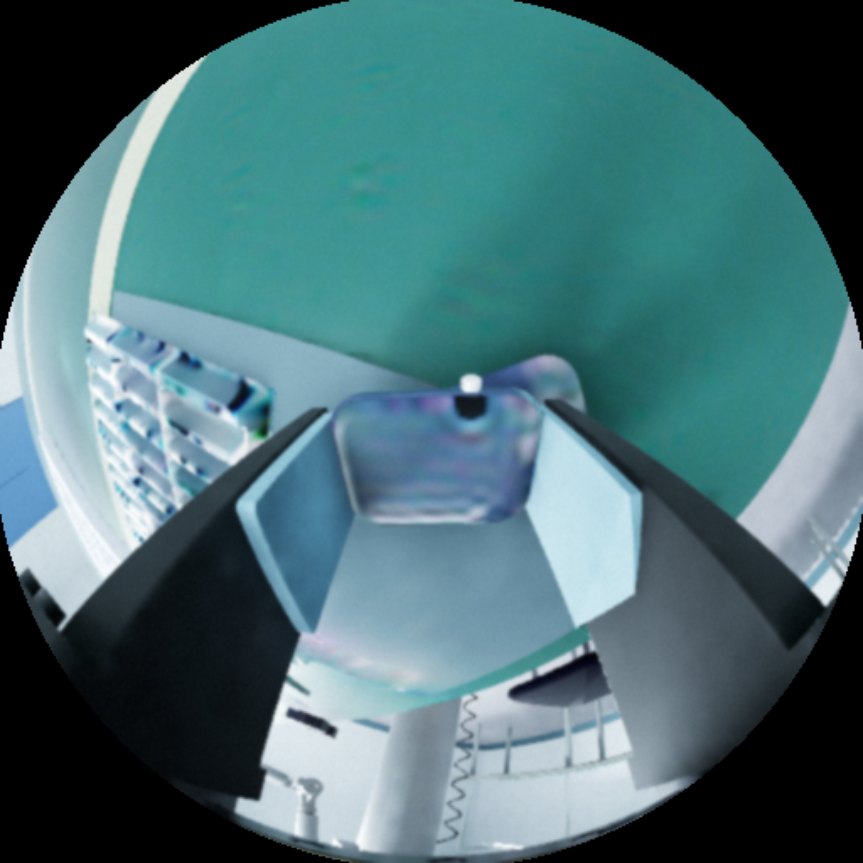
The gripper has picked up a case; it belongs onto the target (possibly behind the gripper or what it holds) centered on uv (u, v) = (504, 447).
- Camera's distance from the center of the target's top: 7.8 cm
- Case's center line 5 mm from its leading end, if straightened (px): (434, 462)
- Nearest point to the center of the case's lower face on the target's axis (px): (506, 464)
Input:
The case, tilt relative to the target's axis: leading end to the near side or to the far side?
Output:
Near side
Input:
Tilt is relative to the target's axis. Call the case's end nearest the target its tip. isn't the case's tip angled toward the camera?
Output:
yes
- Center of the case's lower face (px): (437, 452)
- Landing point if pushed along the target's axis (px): (442, 436)
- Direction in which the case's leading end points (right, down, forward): [0.00, -0.49, 0.87]
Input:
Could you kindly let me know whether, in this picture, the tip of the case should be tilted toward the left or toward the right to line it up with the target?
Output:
The tip should be tilted toward the right.
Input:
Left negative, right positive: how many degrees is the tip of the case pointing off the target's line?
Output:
-9°
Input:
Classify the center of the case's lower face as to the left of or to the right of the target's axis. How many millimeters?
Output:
16.0 mm left
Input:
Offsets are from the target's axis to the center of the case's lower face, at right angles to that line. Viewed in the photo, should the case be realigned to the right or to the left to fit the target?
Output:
Right
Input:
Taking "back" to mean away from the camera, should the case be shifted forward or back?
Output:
back
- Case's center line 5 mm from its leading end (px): (437, 465)
